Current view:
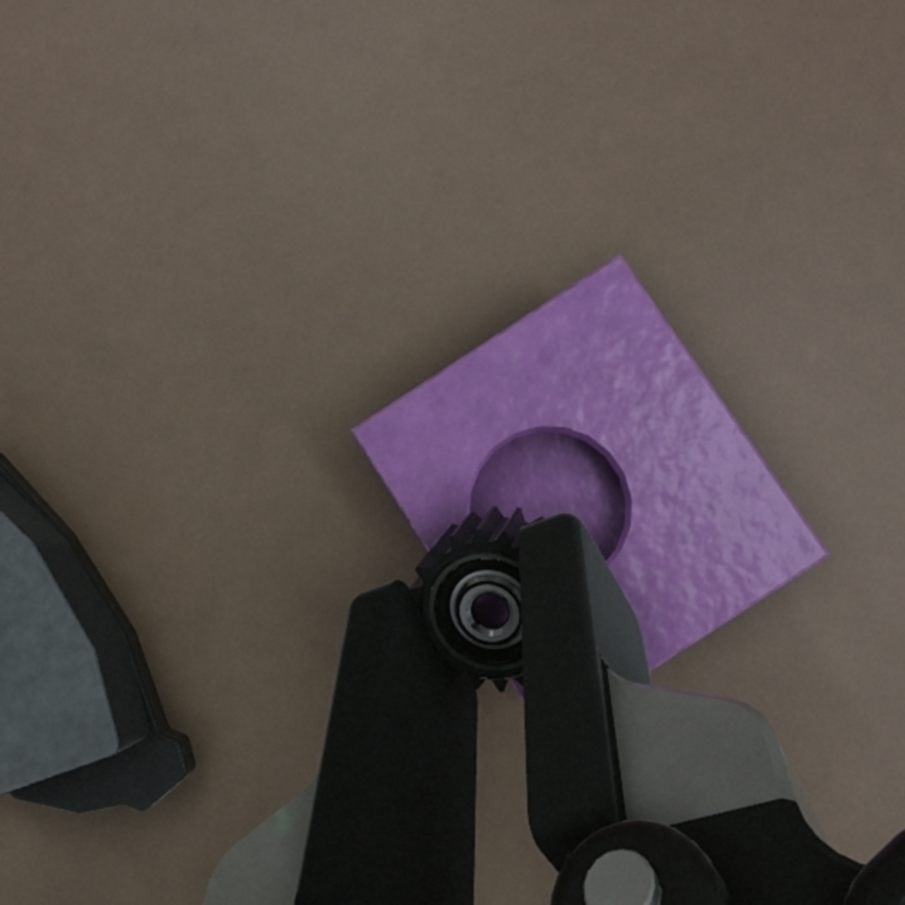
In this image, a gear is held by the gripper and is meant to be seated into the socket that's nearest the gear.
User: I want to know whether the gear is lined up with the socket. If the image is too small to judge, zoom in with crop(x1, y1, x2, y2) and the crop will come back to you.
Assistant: crop(260, 390, 760, 890)
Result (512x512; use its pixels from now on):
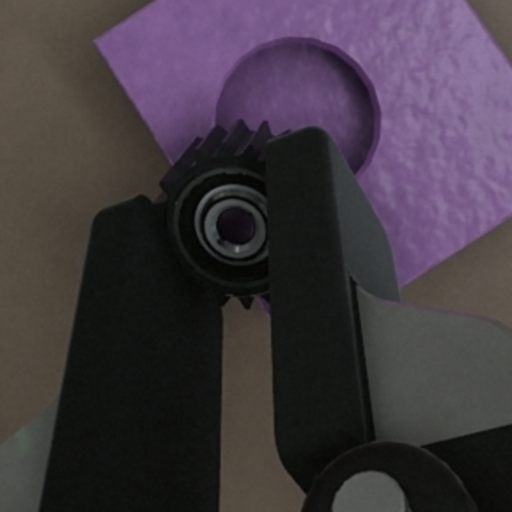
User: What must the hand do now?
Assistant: Tilt the gear's tail end 10° to the right and 17° toward the top of the picture, pivoting on its leading end. Shift the gear 6 mm to the right and 9 mm toward the top of the picture. Then guide it straight in.
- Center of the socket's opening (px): (296, 120)
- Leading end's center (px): (252, 194)
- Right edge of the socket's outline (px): (381, 120)
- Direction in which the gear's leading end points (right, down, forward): [0.24, -0.21, 0.95]
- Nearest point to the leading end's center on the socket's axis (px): (297, 119)
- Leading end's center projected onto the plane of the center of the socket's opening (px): (253, 192)
